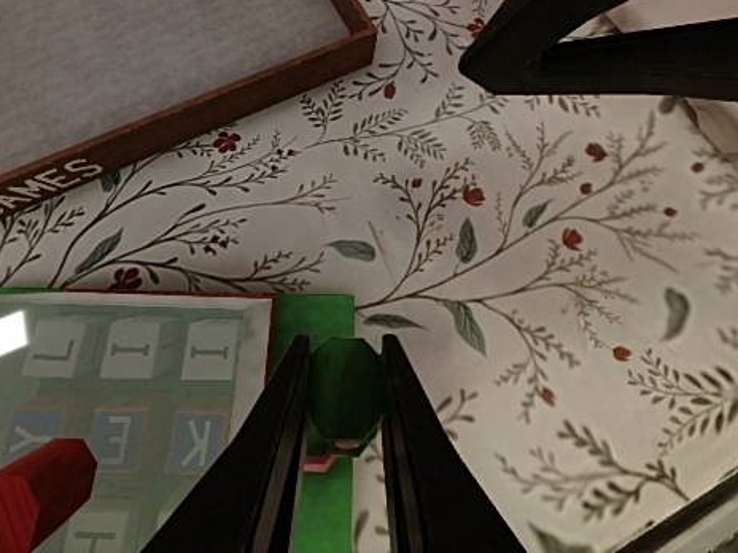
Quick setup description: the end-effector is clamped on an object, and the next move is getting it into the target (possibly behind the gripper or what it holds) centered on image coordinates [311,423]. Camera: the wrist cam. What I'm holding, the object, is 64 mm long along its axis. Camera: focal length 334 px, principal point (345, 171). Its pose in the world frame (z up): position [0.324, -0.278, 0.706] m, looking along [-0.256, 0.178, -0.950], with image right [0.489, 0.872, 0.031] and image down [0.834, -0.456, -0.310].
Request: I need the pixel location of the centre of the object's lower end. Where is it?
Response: (347, 420)
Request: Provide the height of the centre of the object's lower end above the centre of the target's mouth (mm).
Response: 11.4
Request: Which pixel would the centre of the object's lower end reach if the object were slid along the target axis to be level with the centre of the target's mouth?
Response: (346, 409)
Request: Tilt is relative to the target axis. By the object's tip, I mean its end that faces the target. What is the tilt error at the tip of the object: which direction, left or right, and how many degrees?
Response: Right, 3°
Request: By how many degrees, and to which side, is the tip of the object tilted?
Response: 3° to the right
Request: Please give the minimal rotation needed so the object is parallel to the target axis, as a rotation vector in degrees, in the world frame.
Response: [10, 23, 0]
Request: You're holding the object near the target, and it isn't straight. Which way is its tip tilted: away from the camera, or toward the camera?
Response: away
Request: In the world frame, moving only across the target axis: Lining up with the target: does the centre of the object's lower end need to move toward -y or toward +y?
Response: -y
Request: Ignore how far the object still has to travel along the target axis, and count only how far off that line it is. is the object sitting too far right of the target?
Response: yes
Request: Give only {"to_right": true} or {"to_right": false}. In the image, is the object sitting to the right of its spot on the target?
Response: {"to_right": true}
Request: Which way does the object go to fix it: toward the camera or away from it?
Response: Away from the camera, 5.5 mm.
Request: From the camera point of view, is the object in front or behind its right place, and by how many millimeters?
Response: In front, 5.5 mm
